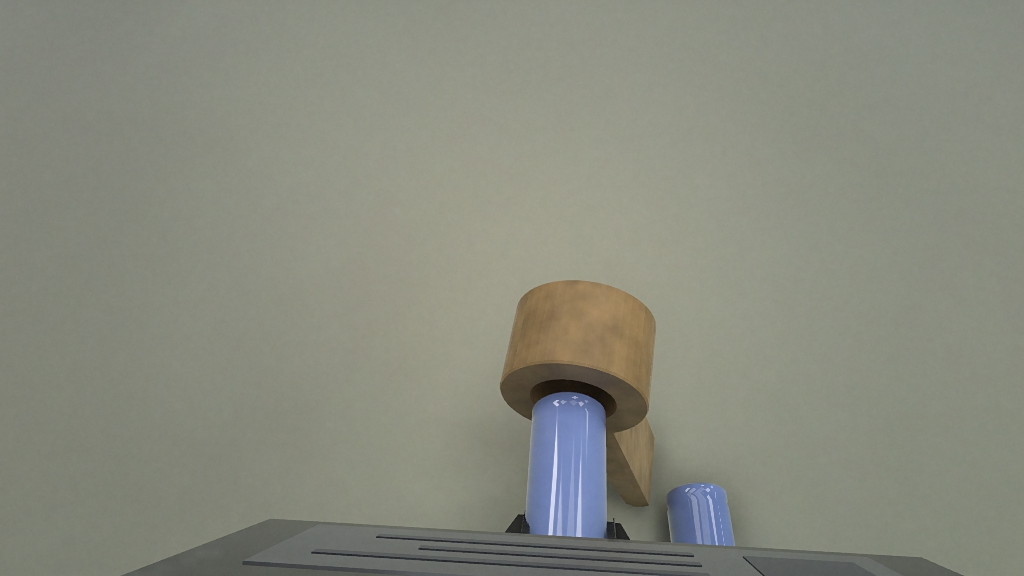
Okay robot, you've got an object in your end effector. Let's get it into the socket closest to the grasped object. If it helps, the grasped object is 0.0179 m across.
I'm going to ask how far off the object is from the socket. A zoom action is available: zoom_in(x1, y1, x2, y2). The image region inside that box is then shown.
zoom_in(460, 310, 700, 550)
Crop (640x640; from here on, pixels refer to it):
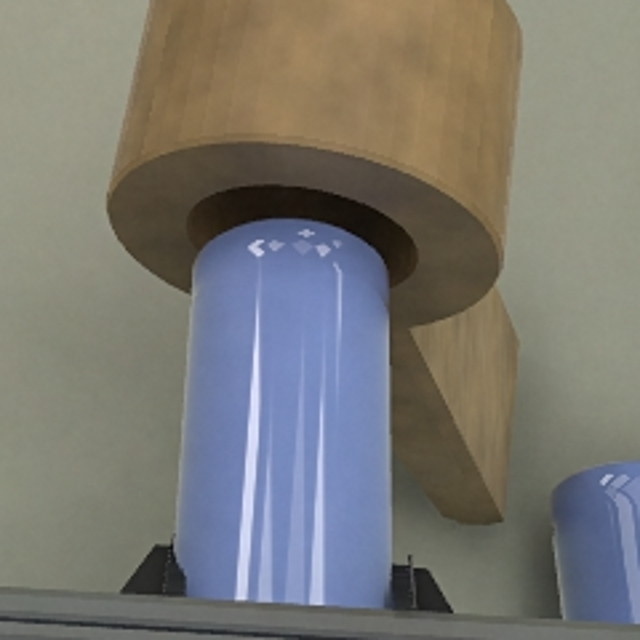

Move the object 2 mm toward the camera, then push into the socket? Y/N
No. Tilt the object's tail end 6.1° left and 7.6° away from the camera, pivoting on its leading end. Then make that move, and guide it straight in.
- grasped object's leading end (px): (290, 267)
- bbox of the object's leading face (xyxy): [193, 211, 388, 320]
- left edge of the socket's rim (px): (185, 223)
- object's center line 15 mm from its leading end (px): (286, 412)
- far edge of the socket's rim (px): (292, 293)
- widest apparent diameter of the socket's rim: 235 px
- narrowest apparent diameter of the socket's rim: 106 px
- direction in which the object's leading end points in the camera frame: [0.08, -0.73, 0.67]
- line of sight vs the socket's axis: 63.2°
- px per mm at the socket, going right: 10.9
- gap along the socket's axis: 2 mm
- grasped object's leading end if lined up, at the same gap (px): (298, 260)
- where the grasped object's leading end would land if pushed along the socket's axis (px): (293, 250)
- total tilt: 9.8°
